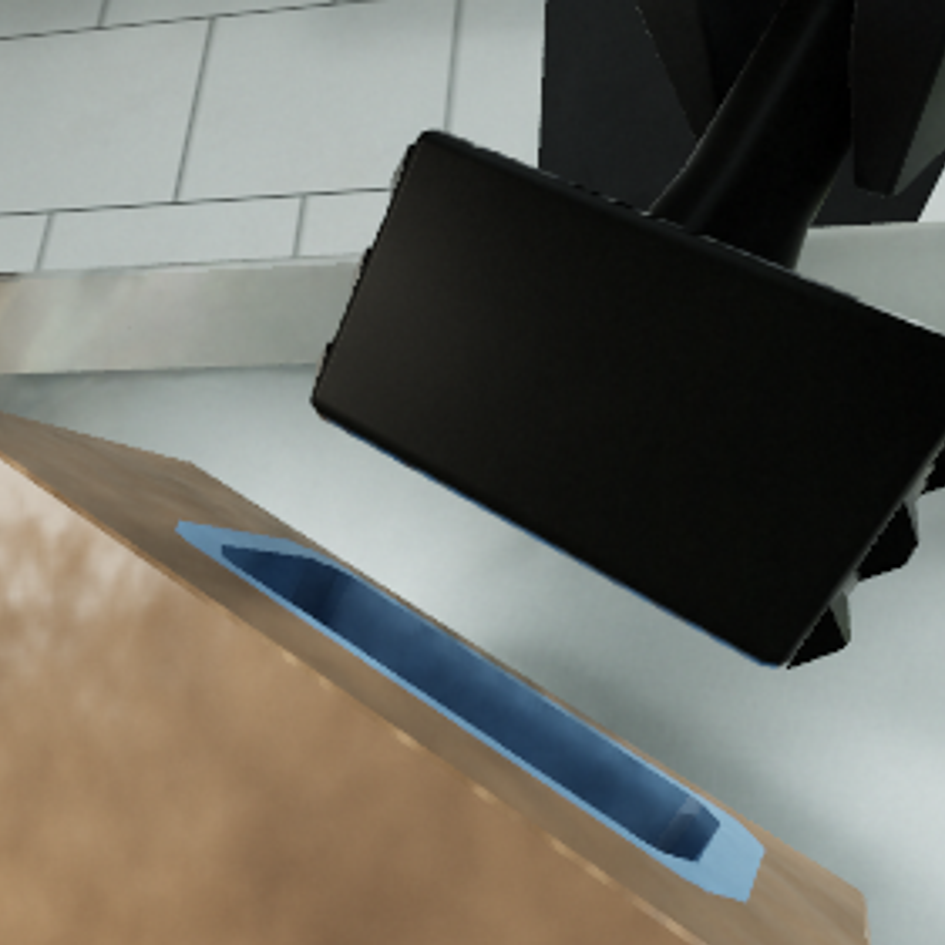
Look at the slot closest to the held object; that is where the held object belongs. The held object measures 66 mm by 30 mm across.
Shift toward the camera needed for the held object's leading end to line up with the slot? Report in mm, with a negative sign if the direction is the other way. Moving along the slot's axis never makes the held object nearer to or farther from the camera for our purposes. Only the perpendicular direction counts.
2

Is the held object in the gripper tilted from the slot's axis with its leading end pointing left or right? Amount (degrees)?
1 deg right

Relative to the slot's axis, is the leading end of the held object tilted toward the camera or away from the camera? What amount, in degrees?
1 deg away

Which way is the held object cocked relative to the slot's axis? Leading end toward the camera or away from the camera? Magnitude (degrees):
1 deg away

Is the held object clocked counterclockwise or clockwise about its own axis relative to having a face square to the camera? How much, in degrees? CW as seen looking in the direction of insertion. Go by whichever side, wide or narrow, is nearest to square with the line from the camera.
17 deg clockwise

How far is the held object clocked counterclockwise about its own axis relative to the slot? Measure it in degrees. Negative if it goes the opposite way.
-1
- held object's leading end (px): [555, 540]
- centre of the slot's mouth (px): [470, 683]
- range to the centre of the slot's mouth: 11.4 cm
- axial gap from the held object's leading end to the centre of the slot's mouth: 19 mm
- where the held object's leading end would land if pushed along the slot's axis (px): [473, 681]
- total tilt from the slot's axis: 1 deg
